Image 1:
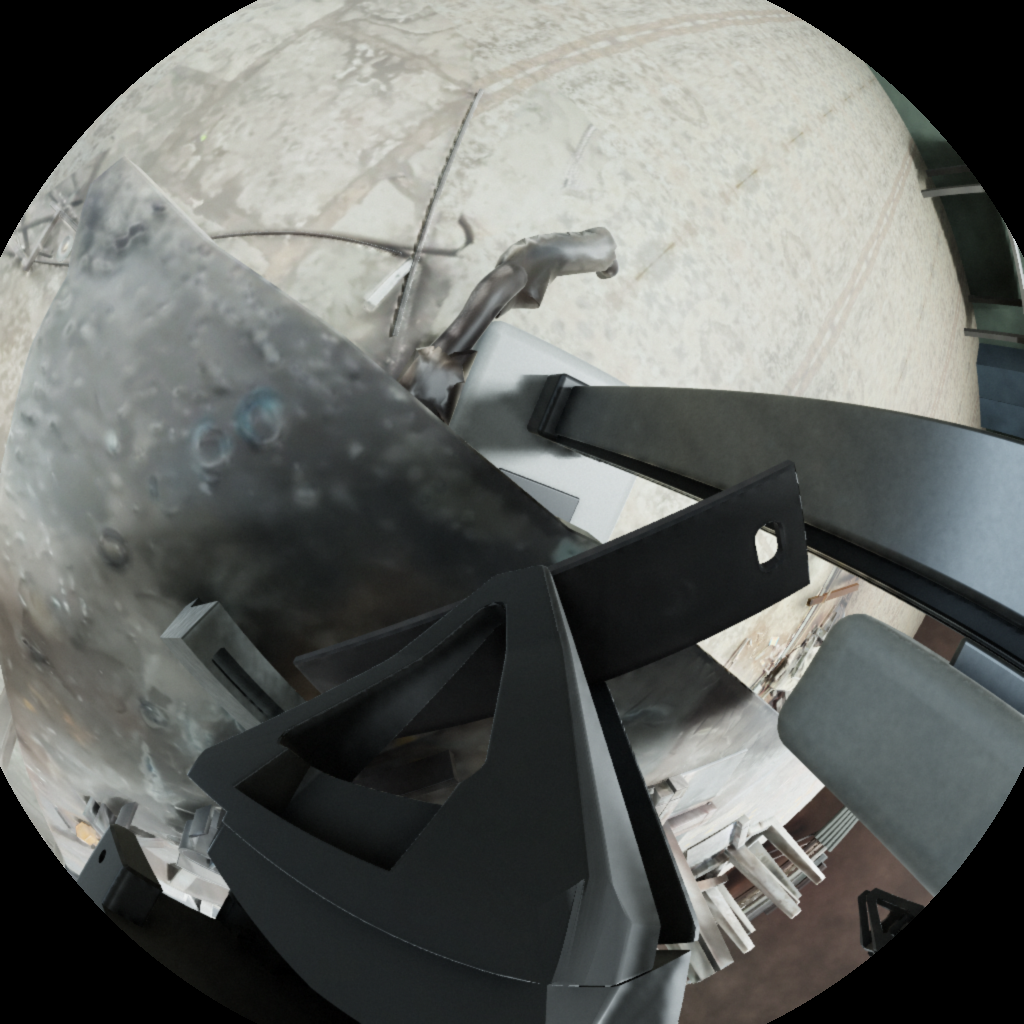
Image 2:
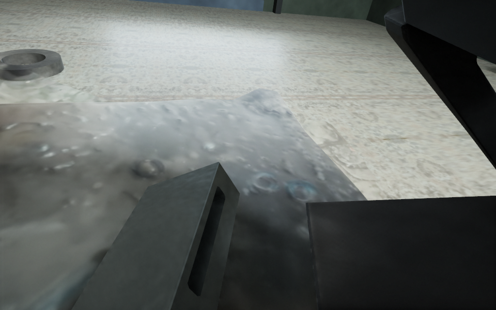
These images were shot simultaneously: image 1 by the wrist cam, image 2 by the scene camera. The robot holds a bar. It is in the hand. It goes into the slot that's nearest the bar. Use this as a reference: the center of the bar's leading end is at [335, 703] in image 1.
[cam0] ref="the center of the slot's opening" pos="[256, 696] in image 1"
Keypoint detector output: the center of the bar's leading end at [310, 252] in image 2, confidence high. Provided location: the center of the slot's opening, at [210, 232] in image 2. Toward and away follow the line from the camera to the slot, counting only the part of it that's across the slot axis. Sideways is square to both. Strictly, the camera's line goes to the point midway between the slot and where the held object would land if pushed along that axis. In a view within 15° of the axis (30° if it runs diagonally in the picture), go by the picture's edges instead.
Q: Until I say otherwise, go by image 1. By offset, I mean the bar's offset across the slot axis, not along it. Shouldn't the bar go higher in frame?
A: No
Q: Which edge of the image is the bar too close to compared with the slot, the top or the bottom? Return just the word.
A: top
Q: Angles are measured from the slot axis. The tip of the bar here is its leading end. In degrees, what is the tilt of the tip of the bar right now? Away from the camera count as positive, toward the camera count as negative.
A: -9°
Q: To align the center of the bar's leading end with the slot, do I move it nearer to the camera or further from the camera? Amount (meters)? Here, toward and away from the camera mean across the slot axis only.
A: Nearer, 0.0136 m
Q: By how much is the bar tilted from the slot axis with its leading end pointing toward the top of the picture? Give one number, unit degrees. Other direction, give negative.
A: -15
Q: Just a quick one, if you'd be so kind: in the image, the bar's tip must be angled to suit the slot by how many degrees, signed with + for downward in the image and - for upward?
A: -15°
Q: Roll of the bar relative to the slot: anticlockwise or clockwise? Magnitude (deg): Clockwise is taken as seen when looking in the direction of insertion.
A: Clockwise, 1°
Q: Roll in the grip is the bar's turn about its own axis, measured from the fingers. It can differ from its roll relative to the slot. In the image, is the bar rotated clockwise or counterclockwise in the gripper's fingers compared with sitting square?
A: clockwise
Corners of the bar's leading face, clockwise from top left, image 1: [296, 655], [374, 735], [371, 744], [291, 664]
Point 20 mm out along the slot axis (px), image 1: [279, 701]
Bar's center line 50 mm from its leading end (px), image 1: [459, 671]
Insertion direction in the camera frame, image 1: [-0.87, 0.25, 0.43]
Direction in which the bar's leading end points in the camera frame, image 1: [-0.90, 0.39, 0.17]
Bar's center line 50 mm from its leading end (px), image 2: [486, 251]
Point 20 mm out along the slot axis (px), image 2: [257, 220]
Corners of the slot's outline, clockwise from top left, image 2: [217, 184], [225, 196], [199, 298], [186, 285]
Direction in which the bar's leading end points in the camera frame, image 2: [-0.98, 0.07, 0.17]
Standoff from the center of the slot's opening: 0.0353 m
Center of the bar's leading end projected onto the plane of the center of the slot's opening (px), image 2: [217, 270]
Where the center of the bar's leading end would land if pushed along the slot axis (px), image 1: [286, 695]
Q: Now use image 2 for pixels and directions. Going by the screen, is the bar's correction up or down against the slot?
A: The correction is up on the screen.
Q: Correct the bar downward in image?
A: No
